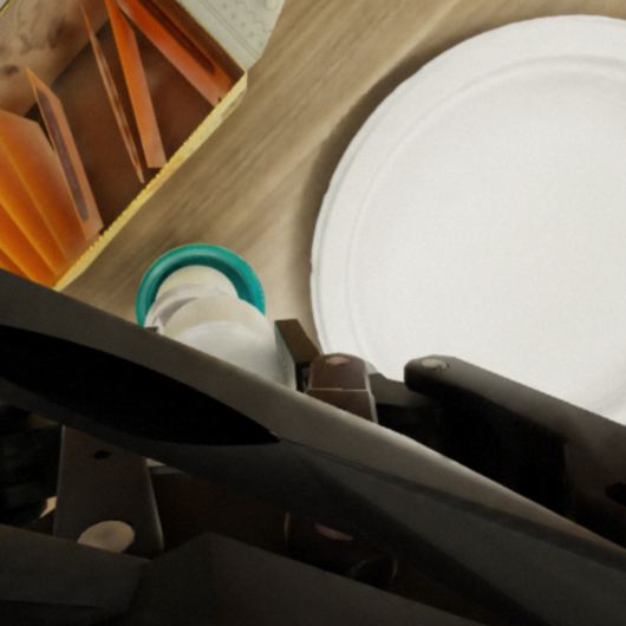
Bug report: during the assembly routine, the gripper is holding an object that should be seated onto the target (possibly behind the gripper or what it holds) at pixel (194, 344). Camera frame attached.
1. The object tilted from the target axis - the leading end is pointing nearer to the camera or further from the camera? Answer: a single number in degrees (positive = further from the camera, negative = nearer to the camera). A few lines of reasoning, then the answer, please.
If it were straight, the object would be seen about 19° from end-on
It's seen about 27° from end-on
Its back end leans 27 - 19 = 8° further from the camera, so its leading end points nearer to the camera
So: -8

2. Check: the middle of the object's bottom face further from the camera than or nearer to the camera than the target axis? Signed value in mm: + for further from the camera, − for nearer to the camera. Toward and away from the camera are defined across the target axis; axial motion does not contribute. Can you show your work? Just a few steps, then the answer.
Leading end at (217, 347), target at (194, 344)
Gap along the axis ≈ 9.4 mm
Pushed straight on, it lands at (217, 337)
Its miss has a component of 8.1 px nearer to the camera
Scale that way ≈ 3.14 px/mm
Offset = 8.1 / 3.14 = 2.6 mm
So: -2.6

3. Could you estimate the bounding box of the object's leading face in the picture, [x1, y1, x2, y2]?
[160, 294, 273, 397]

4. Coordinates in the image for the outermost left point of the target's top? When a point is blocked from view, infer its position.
(144, 342)

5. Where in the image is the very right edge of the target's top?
(243, 346)

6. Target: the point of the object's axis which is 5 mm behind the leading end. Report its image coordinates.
(218, 356)

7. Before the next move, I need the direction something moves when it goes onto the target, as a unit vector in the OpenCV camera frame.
[-0.02, -0.20, 0.98]

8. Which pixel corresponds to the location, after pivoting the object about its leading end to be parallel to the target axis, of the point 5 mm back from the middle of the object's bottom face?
(217, 353)
